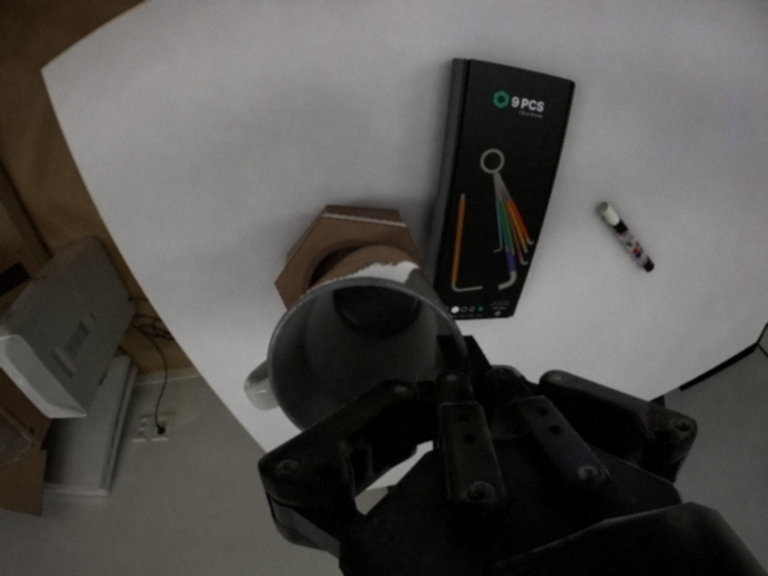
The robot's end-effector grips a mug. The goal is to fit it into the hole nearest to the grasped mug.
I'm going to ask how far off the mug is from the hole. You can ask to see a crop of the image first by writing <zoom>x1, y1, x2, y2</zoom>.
<zoom>240, 140, 490, 390</zoom>
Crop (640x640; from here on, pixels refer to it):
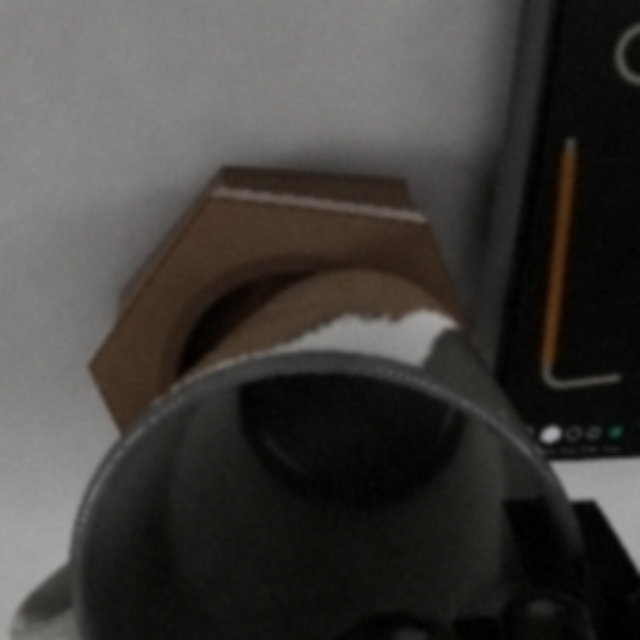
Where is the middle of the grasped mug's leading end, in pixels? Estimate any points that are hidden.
(354, 390)
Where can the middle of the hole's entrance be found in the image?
(295, 392)
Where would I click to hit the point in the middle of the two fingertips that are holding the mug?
(546, 550)
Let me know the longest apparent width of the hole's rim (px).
242
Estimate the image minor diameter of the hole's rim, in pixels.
231
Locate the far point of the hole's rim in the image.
(294, 505)
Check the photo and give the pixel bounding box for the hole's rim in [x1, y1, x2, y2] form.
[175, 272, 416, 504]
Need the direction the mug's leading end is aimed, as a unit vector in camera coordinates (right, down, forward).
[0.02, -0.26, 0.96]
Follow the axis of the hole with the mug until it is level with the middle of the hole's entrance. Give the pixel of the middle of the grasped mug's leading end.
(353, 377)
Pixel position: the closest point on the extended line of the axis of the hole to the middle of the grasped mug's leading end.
(293, 407)
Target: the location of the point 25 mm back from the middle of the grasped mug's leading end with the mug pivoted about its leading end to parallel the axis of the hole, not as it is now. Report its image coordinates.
(356, 417)
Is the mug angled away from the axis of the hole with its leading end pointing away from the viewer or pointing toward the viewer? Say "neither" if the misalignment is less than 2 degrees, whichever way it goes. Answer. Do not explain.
neither
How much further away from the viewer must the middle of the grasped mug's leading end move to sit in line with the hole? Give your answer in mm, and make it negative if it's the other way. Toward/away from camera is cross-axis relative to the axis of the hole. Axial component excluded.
5.1
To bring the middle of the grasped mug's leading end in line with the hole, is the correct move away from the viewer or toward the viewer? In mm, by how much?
5.1 mm away
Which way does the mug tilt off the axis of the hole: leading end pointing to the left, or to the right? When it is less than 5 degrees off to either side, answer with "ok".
ok
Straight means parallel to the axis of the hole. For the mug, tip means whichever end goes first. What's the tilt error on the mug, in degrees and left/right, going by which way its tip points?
4° right
